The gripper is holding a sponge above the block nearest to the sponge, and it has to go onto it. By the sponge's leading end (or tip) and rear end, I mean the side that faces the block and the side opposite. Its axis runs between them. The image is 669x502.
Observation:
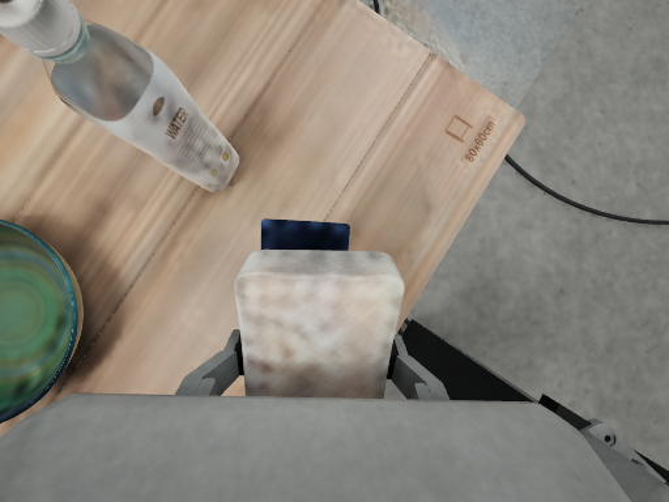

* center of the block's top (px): (303, 311)
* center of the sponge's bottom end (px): (317, 338)
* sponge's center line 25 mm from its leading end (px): (315, 374)
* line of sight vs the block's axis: 12°
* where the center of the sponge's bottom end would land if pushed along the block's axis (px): (317, 325)

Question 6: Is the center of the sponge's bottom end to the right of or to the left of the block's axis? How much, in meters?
right, 0.0097 m

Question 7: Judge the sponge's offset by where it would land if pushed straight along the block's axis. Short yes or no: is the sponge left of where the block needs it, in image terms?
No

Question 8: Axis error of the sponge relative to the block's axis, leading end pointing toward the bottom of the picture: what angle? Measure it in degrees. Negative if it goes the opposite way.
-26

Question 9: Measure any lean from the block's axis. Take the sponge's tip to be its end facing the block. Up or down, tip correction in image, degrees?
Down 26°

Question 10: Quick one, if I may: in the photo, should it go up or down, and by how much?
Up, 10.4 mm

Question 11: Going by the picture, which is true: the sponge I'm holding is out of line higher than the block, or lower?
lower

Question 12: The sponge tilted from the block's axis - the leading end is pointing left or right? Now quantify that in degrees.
right, 1°
